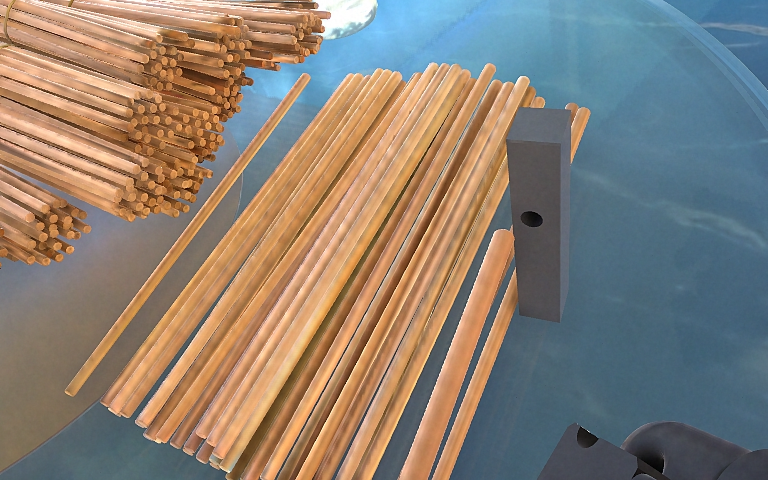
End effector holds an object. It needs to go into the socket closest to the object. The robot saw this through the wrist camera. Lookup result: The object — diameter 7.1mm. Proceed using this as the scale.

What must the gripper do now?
Shift the object 7 mm to the right and 3 mm further from the camera. Then slide it straight in.

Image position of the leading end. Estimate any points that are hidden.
(504, 235)

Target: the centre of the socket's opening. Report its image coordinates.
(531, 219)

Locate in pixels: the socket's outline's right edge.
(542, 222)

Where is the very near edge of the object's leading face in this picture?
(506, 228)

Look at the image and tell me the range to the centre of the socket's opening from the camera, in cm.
22.1 cm

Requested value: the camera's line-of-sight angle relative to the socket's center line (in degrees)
47°

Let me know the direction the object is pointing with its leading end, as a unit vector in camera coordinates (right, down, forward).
[0.38, -0.71, 0.59]

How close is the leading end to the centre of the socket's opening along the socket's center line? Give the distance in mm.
13 mm

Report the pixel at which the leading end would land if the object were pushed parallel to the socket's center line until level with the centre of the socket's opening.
(514, 208)
